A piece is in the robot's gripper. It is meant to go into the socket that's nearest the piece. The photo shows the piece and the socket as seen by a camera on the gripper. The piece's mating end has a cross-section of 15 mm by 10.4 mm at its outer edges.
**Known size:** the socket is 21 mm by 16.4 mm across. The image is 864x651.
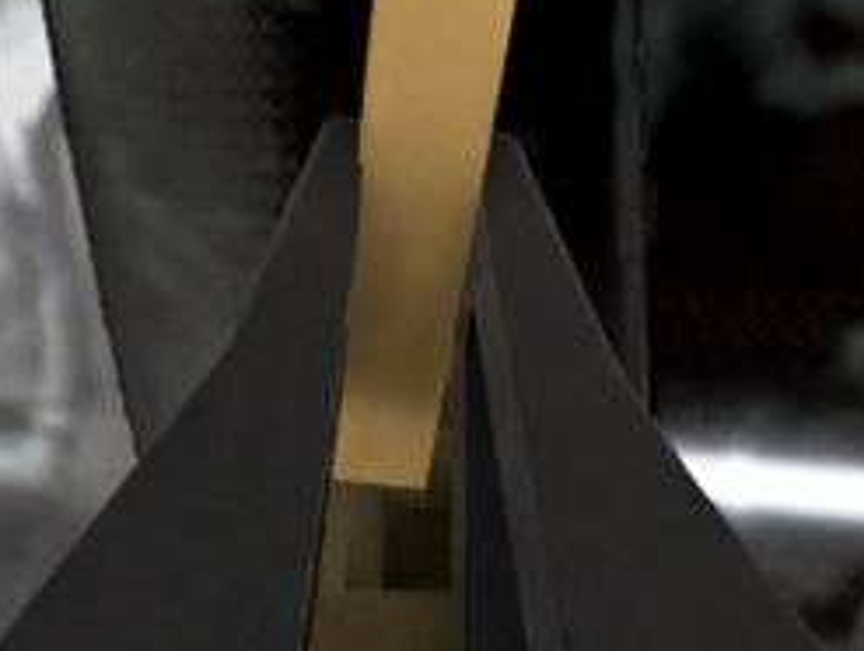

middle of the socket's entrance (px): (416, 508)
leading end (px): (382, 427)
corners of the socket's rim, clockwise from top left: (354, 428), (485, 428), (481, 590), (343, 588)
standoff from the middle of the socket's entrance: 18.6 mm
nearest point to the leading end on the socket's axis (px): (398, 457)
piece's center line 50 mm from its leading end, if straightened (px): (306, 201)
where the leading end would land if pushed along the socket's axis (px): (400, 480)

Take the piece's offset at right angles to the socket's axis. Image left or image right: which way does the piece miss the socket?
Image left

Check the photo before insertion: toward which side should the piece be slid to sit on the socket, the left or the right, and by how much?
The right, 0.7 mm

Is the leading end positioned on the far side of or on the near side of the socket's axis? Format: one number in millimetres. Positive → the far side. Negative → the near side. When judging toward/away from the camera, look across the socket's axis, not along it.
4.1

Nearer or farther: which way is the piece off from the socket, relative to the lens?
Farther

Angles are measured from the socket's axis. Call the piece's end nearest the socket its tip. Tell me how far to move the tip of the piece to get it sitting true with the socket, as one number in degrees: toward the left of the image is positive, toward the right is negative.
-14°

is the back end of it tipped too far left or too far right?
right

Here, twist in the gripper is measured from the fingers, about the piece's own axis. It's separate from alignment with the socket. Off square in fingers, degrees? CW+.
+3°

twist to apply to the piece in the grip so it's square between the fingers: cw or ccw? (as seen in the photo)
ccw

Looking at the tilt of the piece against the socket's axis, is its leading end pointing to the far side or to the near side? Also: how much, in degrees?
near side, 9 degrees

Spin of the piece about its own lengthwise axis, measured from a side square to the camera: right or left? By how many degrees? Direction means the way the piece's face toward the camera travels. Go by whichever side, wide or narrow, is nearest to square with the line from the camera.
right, 2 degrees
